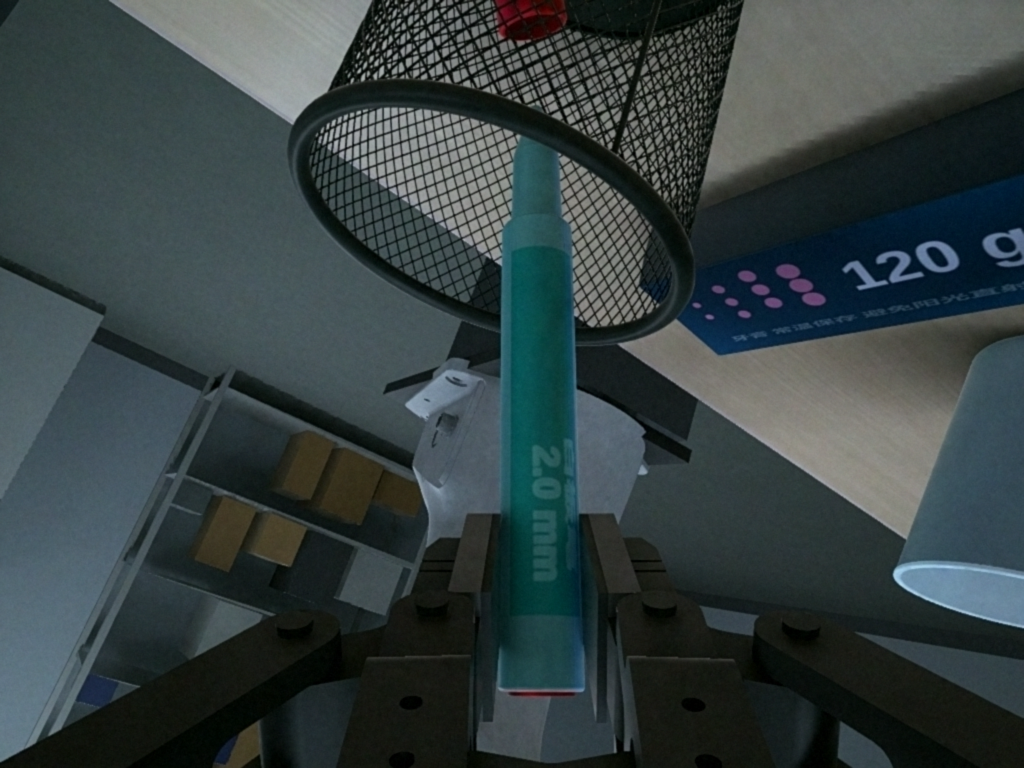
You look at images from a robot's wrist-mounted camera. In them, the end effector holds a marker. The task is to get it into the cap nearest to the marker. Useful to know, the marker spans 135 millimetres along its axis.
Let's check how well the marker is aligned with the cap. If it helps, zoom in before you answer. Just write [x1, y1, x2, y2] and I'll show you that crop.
[380, 0, 660, 280]
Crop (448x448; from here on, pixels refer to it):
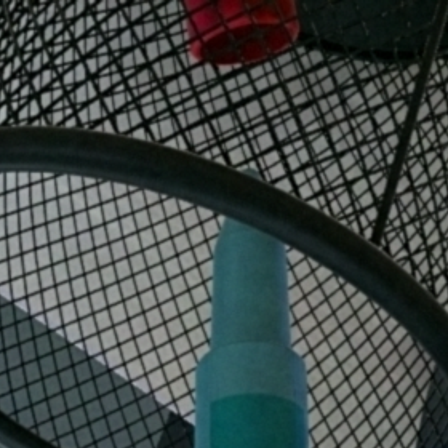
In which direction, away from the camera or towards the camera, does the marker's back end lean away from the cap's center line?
towards
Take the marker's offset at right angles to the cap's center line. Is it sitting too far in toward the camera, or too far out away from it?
Too far out away from it
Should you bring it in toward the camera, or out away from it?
In toward the camera
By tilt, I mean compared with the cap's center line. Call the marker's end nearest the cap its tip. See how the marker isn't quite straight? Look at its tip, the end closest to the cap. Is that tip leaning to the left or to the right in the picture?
Right
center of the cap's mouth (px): (245, 44)
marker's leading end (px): (249, 173)
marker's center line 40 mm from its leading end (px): (251, 399)
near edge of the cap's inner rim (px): (242, 25)
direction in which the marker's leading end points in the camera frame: [0.00, -0.93, 0.36]
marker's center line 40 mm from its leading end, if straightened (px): (293, 430)
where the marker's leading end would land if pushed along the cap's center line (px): (229, 61)
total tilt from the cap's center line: 26.2°
